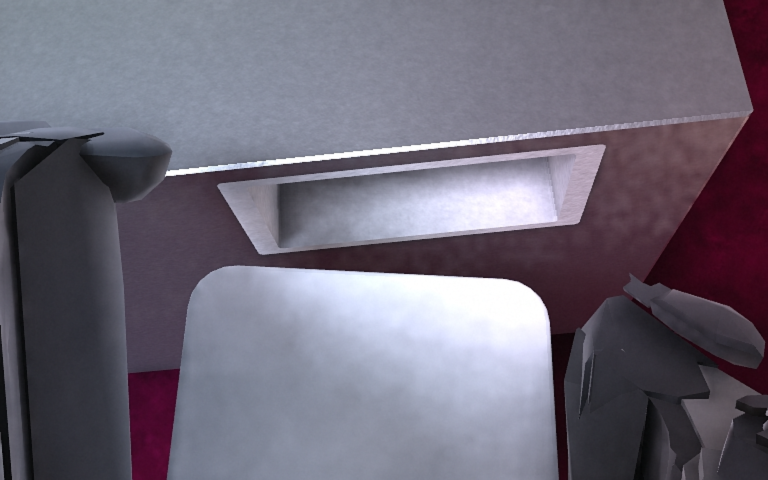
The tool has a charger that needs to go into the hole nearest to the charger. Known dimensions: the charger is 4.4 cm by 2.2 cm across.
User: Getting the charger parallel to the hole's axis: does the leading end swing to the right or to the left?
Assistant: Left
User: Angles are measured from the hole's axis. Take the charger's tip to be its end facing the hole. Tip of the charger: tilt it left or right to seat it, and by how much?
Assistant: Left by 5°
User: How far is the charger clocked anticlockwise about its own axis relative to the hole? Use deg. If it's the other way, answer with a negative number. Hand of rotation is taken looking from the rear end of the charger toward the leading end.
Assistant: -9
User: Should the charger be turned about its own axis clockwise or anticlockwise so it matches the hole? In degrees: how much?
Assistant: 9 degrees anticlockwise
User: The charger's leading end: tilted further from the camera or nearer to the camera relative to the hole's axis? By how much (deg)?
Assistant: 1 degree further
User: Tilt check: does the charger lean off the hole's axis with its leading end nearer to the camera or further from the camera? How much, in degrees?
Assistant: 1 degree further
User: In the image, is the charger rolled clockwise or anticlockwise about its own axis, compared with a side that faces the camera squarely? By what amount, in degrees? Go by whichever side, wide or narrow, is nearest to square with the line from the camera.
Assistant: 3 degrees clockwise
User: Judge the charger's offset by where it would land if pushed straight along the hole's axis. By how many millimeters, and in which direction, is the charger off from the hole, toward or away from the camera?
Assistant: 7 mm toward the camera
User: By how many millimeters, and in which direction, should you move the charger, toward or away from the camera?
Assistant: 7 mm away from the camera
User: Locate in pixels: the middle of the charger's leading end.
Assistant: (367, 299)
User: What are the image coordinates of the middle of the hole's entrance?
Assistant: (413, 205)
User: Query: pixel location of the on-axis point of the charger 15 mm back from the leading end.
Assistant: (363, 410)
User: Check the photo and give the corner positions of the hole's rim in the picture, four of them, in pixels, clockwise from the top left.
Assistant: (245, 187), (577, 153), (557, 221), (279, 248)
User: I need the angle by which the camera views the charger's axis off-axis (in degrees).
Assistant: 71
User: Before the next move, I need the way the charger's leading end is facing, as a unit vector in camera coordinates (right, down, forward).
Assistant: [0.02, -0.92, 0.39]
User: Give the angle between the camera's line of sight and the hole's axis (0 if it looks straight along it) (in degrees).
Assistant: 66
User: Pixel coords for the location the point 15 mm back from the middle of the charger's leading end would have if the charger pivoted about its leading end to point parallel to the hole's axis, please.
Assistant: (375, 410)
